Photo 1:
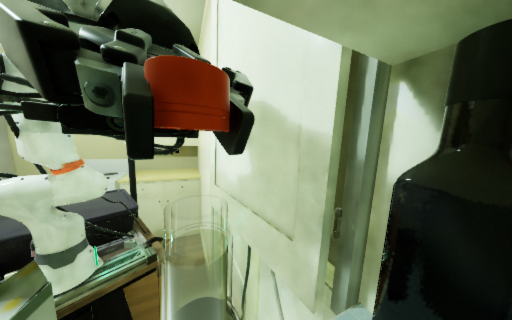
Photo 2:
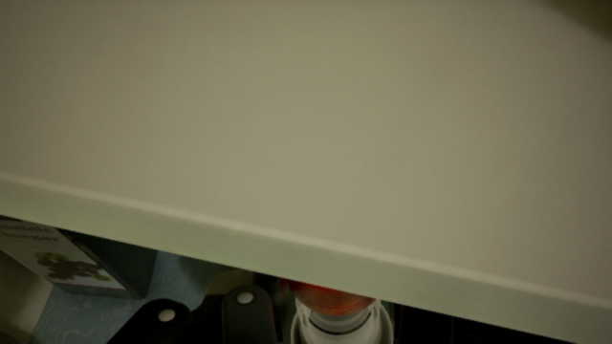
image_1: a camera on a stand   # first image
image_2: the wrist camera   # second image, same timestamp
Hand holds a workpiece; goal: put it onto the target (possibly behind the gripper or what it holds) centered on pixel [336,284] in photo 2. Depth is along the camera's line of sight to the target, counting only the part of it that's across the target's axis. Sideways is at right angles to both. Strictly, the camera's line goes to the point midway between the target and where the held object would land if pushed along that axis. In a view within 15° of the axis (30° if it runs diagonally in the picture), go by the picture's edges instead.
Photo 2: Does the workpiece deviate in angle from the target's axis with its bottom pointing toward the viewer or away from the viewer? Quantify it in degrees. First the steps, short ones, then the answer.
If it were straight, the workpiece would be seen about 19° from end-on
It's seen about 20° from end-on
Its tail end leans 20 - 19 = 1° away from the viewer, so its bottom points toward the viewer
So: 1° toward
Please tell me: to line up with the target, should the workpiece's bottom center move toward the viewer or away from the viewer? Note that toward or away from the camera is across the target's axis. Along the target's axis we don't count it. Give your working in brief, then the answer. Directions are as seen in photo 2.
Photo 2: bottom at [336, 264], target at [336, 284]
Photo 1: bottom at [191, 129], target at [197, 205]
Let g be the gap along the axis, d the offset away from photo 2's camera, and s the offset to the right in photo 2
s ≈ 0.8 mm
In photo 2 it looks 5.8 mm out along the axis: 0.3 g + 0.95 d - 0.01 s = 5.8
In photo 1 it looks 31.5 mm out along the axis: 0.92 g - 0.37 d - 0.14 s = 31.5
Solving: g = 32.7 mm, d = -4.2 mm
So: away
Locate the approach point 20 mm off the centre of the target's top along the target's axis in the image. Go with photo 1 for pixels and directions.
[197, 160]
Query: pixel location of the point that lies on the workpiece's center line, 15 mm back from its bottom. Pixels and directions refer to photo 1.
[191, 93]
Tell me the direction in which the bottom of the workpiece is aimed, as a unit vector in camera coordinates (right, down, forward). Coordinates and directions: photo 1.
[-0.05, 0.99, 0.16]
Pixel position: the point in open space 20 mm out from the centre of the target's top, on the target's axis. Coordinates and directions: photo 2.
[334, 265]
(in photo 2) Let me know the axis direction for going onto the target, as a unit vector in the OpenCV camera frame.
[0.07, 0.46, 0.89]
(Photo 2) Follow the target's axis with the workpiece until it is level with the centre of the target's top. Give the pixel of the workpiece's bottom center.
[339, 295]
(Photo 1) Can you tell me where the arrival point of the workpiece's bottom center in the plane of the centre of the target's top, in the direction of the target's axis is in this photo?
[192, 202]
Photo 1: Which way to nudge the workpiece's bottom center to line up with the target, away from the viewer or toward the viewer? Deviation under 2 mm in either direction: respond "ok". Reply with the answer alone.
toward
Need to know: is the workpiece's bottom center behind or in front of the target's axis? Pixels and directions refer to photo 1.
behind
